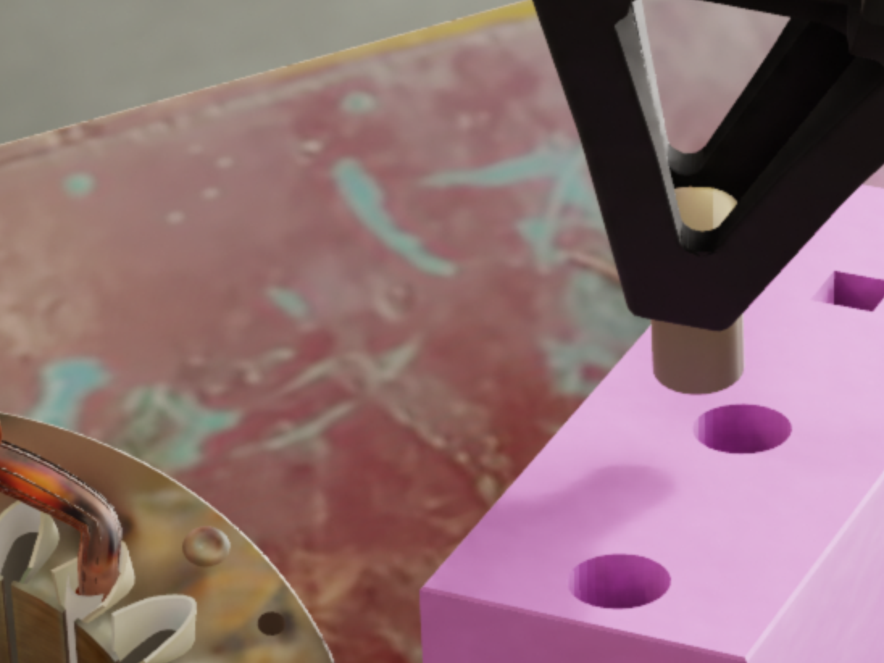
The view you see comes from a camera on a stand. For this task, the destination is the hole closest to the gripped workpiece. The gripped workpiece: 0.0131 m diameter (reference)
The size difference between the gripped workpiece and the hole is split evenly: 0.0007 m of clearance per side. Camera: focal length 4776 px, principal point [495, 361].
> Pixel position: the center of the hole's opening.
[742, 428]

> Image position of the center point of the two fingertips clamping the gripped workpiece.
[670, 286]

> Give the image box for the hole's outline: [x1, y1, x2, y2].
[692, 404, 791, 453]

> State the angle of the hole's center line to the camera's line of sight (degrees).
60

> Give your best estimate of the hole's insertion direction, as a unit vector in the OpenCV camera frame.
[0.03, 0.87, 0.49]

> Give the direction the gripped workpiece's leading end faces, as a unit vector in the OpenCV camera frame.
[0.05, 0.81, 0.58]

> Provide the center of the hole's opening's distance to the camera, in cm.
69.6 cm

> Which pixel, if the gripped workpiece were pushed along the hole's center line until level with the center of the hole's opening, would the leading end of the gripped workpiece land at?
[699, 449]

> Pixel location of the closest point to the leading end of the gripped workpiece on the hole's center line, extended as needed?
[741, 348]

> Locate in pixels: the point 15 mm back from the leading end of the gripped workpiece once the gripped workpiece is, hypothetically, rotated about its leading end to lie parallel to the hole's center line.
[697, 276]

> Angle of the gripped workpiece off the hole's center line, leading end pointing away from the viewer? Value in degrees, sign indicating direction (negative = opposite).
6

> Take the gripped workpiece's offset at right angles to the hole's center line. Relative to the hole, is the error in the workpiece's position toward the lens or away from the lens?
Toward the lens

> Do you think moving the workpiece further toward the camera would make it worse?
Yes

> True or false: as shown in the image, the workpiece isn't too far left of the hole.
False

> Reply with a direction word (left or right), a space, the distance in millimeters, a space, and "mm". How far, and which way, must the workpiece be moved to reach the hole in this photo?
right 6.2 mm
